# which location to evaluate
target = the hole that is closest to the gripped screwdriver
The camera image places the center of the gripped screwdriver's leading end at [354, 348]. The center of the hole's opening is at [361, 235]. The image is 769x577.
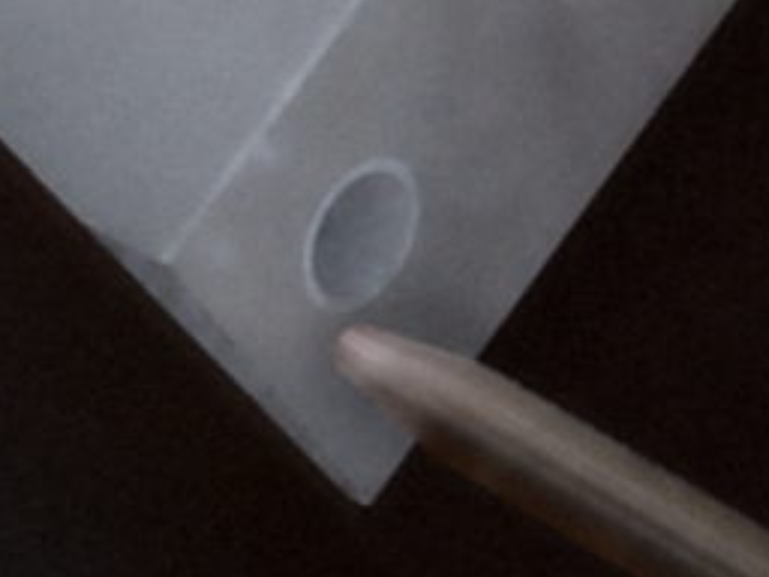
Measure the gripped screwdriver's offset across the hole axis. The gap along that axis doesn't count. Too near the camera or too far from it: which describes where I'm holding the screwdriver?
Too far from it.
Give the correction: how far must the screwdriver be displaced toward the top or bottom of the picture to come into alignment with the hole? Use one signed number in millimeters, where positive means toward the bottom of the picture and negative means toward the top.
-6.0 mm
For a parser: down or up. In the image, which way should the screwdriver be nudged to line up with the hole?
up
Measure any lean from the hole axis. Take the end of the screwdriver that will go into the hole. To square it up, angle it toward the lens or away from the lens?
Toward the lens
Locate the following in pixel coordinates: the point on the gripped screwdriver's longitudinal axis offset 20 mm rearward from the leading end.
[568, 475]
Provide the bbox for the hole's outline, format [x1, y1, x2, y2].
[311, 170, 410, 300]
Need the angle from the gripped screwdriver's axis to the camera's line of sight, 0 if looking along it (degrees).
45
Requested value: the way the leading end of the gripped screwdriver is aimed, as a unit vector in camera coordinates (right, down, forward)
[-0.59, -0.34, 0.73]
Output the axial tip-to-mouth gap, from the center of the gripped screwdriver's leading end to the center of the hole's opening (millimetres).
1.7
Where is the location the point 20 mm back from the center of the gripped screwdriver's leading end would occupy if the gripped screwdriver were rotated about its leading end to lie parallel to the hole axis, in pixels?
[603, 477]
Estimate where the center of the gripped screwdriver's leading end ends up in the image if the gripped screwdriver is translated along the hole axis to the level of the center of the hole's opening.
[333, 338]
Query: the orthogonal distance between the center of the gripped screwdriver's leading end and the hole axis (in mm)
6.4
